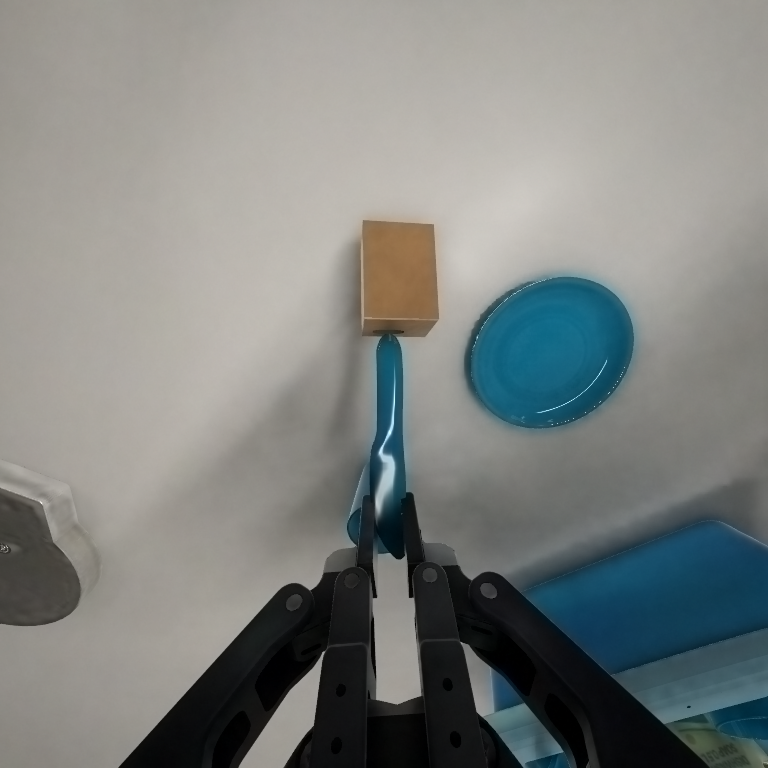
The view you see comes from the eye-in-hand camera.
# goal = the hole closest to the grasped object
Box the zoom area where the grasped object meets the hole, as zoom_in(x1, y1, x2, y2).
zoom_in(290, 260, 440, 410)
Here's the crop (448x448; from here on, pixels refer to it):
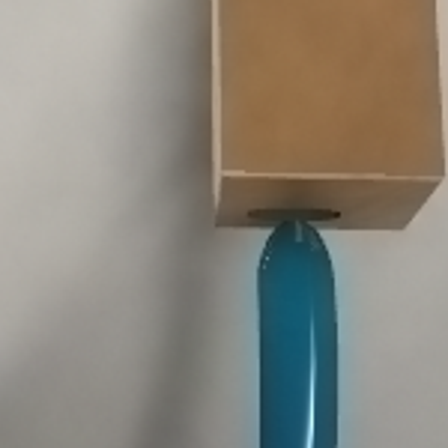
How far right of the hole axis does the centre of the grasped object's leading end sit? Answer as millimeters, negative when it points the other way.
0
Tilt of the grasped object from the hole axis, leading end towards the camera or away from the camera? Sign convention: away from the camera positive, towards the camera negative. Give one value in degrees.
-11.3
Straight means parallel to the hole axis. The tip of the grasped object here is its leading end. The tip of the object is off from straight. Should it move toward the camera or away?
away
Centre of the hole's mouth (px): (294, 214)
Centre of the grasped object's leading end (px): (294, 221)
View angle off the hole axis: 70.9°
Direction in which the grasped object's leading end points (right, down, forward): [-0.01, -1.00, -0.04]
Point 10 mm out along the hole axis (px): (295, 279)
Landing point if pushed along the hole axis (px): (294, 216)
